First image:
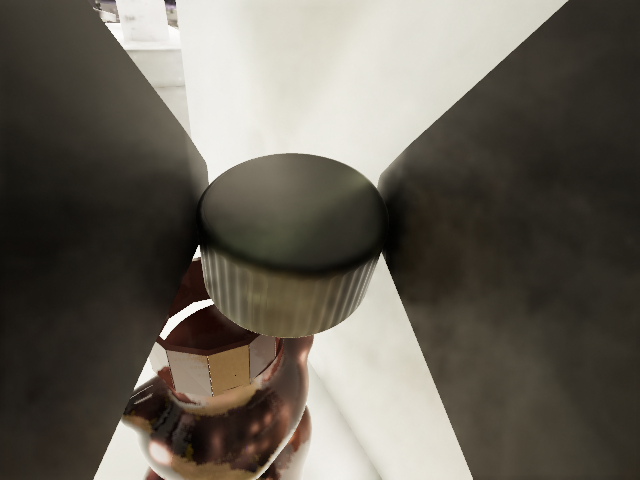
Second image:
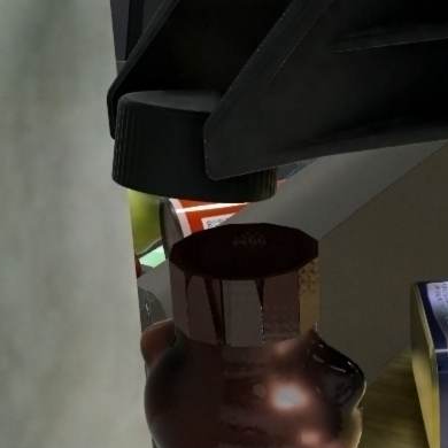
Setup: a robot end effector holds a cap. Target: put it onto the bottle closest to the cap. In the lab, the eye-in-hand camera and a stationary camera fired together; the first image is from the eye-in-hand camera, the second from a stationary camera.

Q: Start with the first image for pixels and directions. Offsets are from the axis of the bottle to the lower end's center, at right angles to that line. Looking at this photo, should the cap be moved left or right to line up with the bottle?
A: It should be moved left.

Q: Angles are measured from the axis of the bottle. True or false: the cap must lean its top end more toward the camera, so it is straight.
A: False
